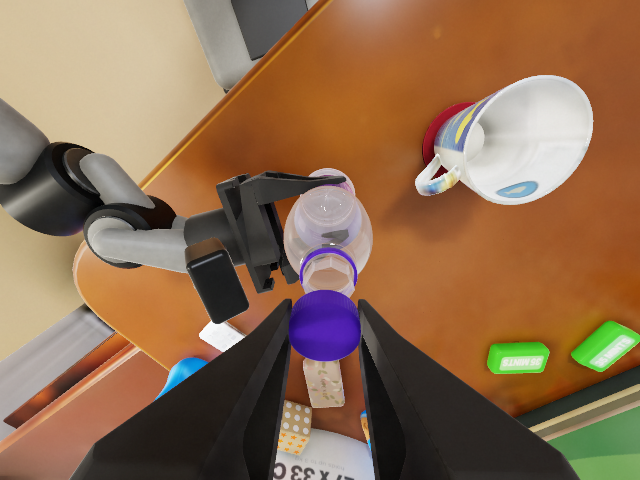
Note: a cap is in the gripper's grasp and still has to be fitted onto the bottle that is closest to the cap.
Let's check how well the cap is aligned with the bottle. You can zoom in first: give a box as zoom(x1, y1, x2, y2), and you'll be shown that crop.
zoom(260, 210, 400, 350)
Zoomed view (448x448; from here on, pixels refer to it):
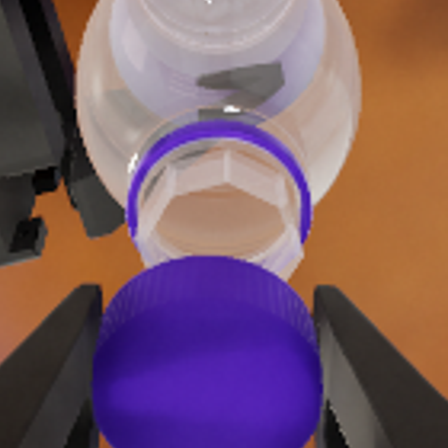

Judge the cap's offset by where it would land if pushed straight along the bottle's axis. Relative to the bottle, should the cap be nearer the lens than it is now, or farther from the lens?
Nearer

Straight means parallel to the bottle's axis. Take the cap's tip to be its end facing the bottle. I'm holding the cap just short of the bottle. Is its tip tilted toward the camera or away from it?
Toward the camera.

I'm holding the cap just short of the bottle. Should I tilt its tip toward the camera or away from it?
Away from the camera.

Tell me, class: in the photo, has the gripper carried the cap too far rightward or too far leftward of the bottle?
It has carried it too far leftward.

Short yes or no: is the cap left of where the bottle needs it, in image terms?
Yes

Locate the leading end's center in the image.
[206, 343]

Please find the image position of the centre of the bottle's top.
[219, 248]

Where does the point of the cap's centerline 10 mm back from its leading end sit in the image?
[206, 398]

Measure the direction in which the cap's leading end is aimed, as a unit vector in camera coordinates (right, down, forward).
[0.02, -0.42, 0.91]

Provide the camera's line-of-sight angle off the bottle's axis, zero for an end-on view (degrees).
32.6 degrees

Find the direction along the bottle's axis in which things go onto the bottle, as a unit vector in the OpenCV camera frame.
[0.03, -0.38, 0.93]

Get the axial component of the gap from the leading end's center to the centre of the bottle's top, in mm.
11.1 mm

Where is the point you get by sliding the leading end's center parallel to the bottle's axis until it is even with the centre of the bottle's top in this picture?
[207, 294]

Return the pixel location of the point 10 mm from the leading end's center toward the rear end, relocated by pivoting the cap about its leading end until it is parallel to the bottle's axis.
[206, 395]
